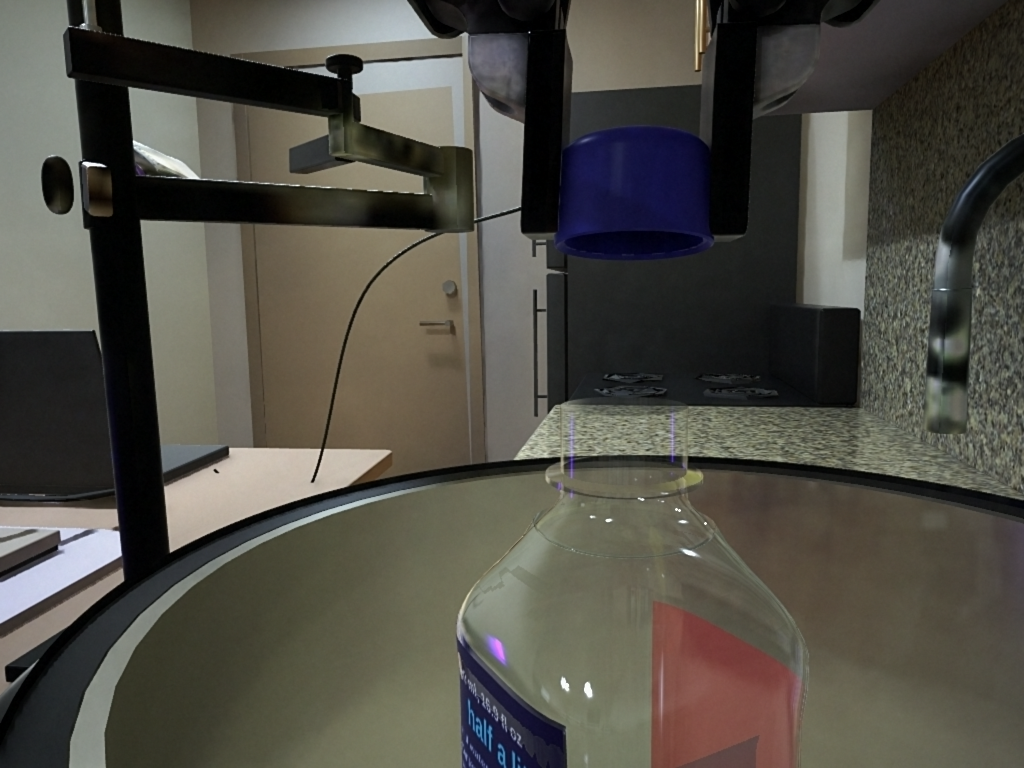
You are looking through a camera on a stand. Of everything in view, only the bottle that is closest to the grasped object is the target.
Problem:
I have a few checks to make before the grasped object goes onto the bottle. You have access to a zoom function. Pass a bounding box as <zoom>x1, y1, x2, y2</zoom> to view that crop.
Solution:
<zoom>430, 120, 830, 520</zoom>
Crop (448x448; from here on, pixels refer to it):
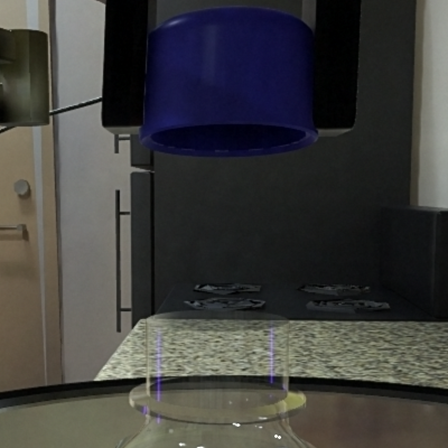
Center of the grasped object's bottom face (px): [226, 142]
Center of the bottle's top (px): [216, 319]
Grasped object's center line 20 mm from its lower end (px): [228, 29]
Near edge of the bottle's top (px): [216, 331]
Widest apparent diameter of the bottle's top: 144 px
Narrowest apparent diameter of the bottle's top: 22 px
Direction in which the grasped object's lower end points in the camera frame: [-0.02, 1.00, -0.01]
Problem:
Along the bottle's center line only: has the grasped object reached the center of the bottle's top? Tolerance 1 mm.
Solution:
No
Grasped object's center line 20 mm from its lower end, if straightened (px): [227, 25]
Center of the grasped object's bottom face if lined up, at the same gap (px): [217, 141]
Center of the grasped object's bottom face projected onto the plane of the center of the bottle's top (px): [226, 318]
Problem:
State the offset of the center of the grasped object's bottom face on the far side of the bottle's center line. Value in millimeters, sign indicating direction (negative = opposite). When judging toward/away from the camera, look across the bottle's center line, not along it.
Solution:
2.0
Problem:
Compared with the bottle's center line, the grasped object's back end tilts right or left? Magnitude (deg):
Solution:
Right, 1°
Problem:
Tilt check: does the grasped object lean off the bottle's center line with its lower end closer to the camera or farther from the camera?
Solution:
Closer
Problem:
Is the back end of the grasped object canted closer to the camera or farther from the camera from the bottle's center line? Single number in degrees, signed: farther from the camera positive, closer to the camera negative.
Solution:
8
